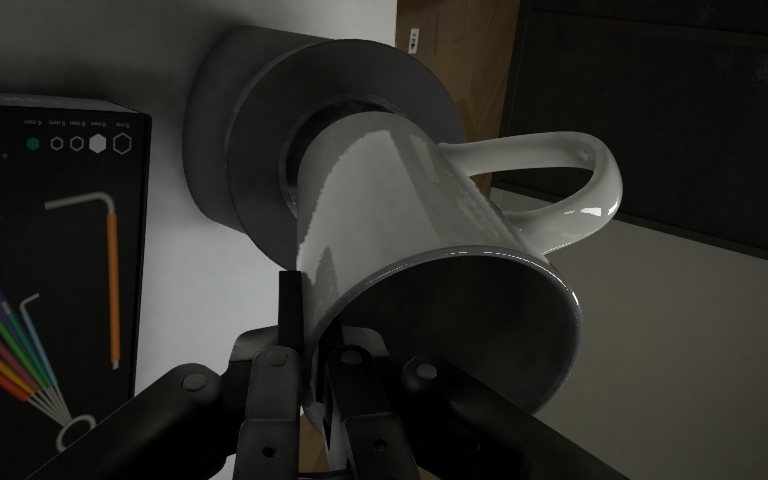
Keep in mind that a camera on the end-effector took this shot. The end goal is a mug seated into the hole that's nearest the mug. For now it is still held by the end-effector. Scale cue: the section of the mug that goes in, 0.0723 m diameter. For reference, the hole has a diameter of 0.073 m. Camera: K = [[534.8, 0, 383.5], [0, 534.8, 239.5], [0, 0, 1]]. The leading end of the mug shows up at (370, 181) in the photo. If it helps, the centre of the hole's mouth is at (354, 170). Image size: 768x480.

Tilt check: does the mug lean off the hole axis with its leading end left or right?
right

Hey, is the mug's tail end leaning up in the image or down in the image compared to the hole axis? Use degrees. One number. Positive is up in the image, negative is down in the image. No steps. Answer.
-13

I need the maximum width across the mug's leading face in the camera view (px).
145 px

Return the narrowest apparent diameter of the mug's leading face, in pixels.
129 px

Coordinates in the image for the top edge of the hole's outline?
(353, 99)

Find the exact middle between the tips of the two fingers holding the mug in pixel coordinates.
(304, 296)

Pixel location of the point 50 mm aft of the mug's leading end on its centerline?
(391, 234)

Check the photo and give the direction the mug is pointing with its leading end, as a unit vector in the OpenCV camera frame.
[-0.19, -0.52, 0.83]

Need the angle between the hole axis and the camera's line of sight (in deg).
18°

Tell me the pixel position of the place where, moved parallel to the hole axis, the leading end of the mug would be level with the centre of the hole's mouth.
(355, 170)

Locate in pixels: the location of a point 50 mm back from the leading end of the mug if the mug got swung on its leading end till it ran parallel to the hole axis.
(404, 207)
